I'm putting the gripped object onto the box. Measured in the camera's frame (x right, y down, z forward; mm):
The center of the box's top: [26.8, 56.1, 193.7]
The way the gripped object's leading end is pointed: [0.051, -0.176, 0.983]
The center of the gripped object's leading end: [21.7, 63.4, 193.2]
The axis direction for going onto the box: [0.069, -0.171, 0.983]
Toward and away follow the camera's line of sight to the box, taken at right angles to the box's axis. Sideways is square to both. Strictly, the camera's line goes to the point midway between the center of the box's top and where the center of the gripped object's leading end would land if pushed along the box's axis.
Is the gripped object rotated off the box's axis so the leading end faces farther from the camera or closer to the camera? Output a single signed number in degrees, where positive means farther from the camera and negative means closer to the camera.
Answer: -0.4
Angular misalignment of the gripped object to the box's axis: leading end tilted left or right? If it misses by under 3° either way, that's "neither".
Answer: neither
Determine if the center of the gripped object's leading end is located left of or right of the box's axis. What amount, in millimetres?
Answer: left, 6 mm
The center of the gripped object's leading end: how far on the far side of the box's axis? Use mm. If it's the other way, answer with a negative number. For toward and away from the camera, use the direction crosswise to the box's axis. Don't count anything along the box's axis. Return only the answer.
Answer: 6
